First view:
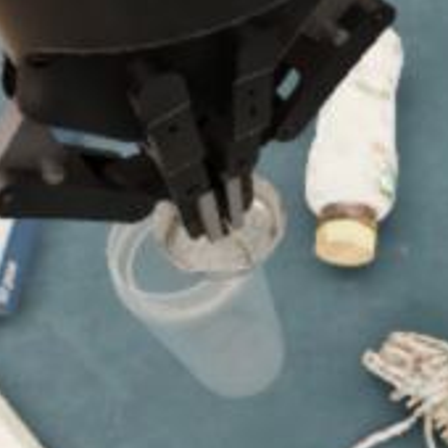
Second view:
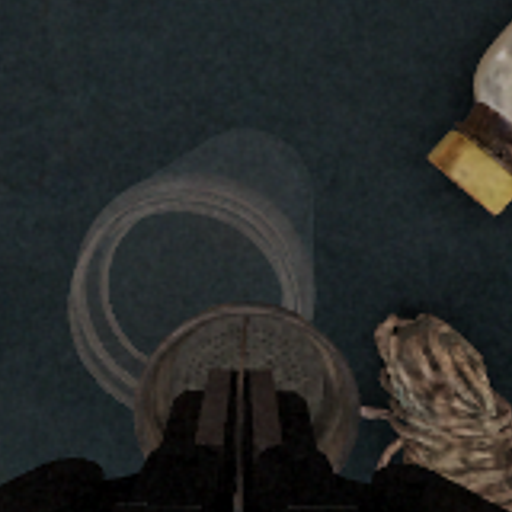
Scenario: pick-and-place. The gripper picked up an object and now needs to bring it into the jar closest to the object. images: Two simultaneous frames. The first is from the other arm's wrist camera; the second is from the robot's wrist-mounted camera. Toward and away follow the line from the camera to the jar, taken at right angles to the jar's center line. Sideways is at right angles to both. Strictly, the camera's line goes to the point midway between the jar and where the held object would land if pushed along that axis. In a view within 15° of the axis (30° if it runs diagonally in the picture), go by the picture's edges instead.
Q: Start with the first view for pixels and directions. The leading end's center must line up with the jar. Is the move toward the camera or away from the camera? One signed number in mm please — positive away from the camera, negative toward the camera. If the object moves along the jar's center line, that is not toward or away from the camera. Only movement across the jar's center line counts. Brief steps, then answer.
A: The first view: leading end at (222, 236), jar at (170, 238)
The second view: leading end at (246, 385), jar at (179, 316)
Let g be the gap along the axis, d the offset away from the first view's camera, and s the offset to the right in the first view
s ≈ 19.6 mm
In the first view it looks -10.1 mm out along the axis: 0.52 g + 0.85 d - 0.06 s = -10.1
In the second view it looks 7.0 mm out along the axis: 0.36 g - 0.88 d - 0.3 s = 7.0
Solving: g = 4.1 mm, d = -13.0 mm
=> 13.0
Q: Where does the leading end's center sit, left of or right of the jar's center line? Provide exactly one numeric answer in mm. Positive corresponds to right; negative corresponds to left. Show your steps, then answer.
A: Leading end at (222, 236), jar at (170, 238)
Gap along the axis ≈ 3.9 mm
Pushed straight in, it lands at (223, 240)
Its miss has a component of 47.0 px right
Scale that way ≈ 2.4 px/mm
Offset = 47.0 / 2.4 = 19.6 mm
=> 19.6
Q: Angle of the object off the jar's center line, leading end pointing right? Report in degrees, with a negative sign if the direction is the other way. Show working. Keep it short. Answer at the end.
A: Leading end at (222, 236)
10 mm back along its center line: (220, 224)
If it were straight, that would be at (217, 225)
The difference has a component of 2.4 px right
At about 2.54 px/mm, that's 2.4 / 2.54 = 0.9 mm
Its back end leans asin(0.9 / 10) = 5° that way, so its leading end points left
=> -5
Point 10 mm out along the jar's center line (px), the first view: (164, 227)
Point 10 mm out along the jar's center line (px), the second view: (172, 329)
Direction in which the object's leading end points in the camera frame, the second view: [0.00, -0.20, 0.98]
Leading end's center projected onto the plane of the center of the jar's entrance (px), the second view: (248, 379)
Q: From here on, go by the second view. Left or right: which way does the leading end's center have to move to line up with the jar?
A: Left
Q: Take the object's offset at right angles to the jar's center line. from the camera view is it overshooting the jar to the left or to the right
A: to the right
